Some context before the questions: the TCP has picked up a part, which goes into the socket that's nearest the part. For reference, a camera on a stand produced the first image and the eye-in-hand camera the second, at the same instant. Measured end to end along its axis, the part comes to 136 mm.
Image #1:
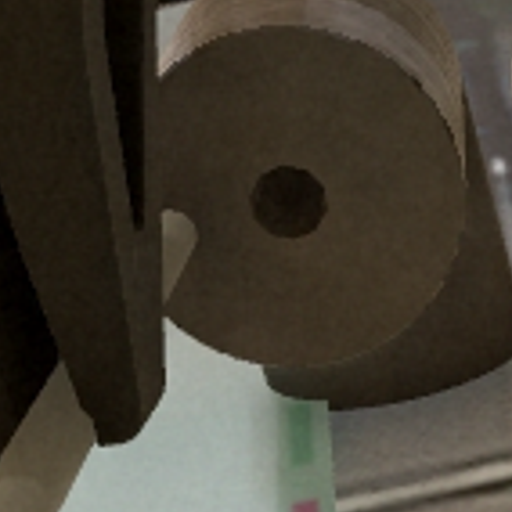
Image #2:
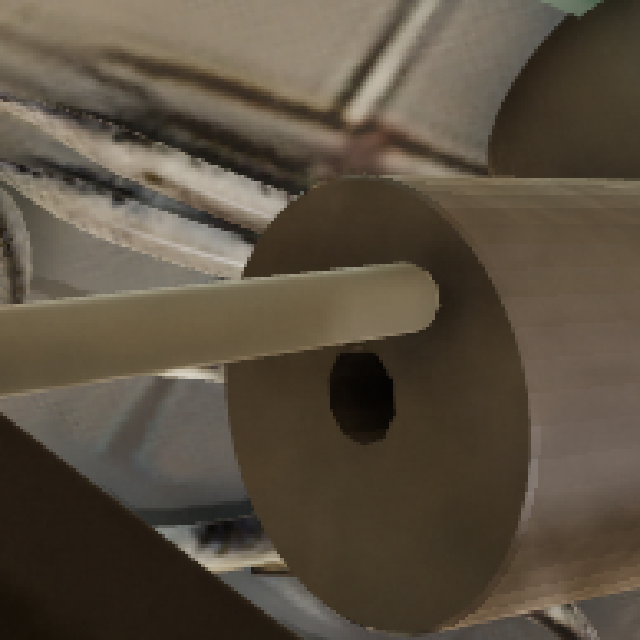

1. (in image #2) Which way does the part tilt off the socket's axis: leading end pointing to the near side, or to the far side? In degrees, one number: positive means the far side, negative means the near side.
2
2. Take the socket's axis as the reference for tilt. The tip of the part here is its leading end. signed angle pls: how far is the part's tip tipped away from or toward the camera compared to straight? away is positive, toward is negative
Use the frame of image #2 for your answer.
+2°
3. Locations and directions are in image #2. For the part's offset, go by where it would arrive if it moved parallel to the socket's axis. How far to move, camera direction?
9.6 mm away from the camera.
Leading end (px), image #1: (171, 234)
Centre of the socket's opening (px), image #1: (288, 202)
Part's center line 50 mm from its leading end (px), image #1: (96, 366)
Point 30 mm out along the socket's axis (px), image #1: (267, 292)
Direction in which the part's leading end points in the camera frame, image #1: [-0.02, -0.28, 0.96]
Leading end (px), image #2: (417, 296)
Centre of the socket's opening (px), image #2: (360, 395)
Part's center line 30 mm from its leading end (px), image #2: (126, 334)
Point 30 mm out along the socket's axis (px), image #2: (65, 422)
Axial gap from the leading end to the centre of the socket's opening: 1.9 mm
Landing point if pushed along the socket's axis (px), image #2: (433, 295)
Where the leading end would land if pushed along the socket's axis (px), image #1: (173, 228)
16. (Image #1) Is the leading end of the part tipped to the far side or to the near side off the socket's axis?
Far side
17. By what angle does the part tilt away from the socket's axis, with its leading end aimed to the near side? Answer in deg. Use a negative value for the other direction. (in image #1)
-4
